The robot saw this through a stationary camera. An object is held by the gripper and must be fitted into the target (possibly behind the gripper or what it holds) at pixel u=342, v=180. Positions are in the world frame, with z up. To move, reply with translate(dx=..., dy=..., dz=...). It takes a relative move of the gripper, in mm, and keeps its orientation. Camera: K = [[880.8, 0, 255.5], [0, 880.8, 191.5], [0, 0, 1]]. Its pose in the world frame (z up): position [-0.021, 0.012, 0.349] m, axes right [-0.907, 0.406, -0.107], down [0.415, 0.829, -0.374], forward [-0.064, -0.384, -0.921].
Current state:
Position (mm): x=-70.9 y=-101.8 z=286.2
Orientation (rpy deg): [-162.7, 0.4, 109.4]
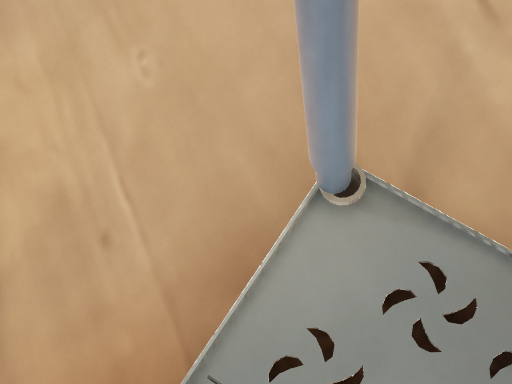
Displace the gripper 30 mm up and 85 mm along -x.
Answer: translate(dx=-85.0, dy=0.0, dz=30.0)
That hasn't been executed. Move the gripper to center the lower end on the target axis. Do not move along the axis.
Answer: translate(dx=-2.3, dy=2.3, dz=0.0)
